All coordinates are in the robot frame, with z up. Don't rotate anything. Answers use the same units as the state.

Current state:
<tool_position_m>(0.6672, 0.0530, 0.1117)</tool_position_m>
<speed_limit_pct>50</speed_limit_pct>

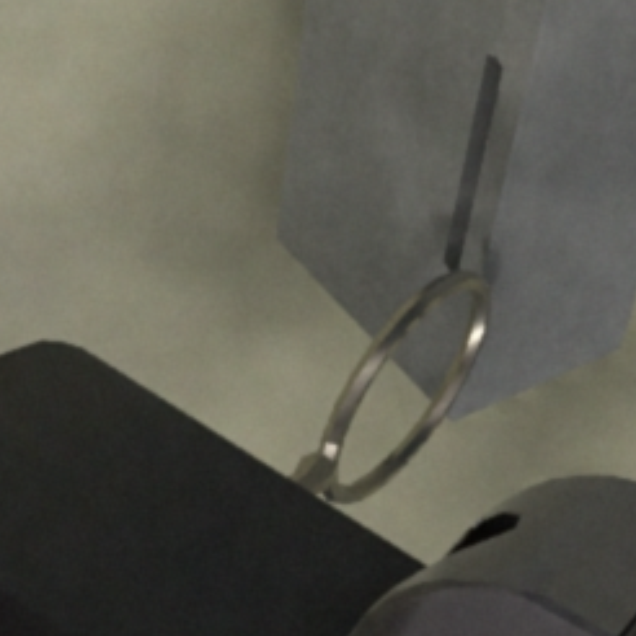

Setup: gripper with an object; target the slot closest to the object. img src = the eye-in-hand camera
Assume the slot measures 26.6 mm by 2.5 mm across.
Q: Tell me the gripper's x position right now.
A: 0.6672 m
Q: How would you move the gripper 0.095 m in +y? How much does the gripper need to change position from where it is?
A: (0.0000, 0.0950, 0.0000)
